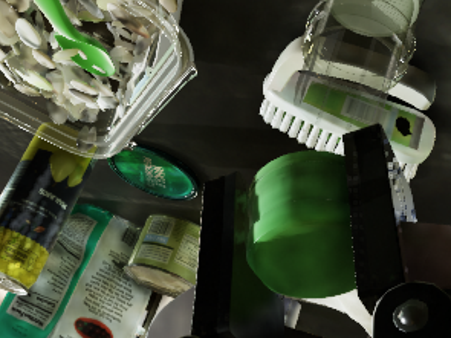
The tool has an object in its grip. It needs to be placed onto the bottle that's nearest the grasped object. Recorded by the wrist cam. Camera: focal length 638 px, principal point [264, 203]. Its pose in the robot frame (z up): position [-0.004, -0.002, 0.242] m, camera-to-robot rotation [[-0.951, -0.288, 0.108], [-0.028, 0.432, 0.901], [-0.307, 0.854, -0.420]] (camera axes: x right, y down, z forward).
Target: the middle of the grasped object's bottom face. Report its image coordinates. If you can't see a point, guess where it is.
[310, 194]
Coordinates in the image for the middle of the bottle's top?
[337, 107]
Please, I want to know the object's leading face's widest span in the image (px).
124
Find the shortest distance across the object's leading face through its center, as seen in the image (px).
84
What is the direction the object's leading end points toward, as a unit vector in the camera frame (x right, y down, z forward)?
[0.01, -0.75, 0.67]
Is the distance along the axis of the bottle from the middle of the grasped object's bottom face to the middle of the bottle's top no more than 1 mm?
no
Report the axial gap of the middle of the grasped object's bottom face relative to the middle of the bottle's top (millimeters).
21
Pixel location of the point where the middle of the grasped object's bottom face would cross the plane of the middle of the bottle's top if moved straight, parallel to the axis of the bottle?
[336, 113]
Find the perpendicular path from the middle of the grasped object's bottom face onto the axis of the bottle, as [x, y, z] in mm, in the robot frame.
[0.3, -2.3, 0.0]
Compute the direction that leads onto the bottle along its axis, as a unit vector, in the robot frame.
[0.00, 0.00, -1.00]
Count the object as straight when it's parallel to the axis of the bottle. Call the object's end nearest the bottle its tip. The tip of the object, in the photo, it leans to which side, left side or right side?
left
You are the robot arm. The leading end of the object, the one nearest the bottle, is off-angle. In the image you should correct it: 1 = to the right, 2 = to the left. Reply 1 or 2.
1
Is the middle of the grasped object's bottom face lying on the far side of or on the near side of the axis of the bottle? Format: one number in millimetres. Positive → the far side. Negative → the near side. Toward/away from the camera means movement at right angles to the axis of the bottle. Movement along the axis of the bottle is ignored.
2
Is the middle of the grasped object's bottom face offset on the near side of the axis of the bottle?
no
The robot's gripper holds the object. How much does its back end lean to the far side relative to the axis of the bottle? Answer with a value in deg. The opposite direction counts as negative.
-18
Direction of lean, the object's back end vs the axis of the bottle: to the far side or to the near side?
near side
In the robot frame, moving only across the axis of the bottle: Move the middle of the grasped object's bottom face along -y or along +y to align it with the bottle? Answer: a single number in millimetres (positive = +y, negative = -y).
-2
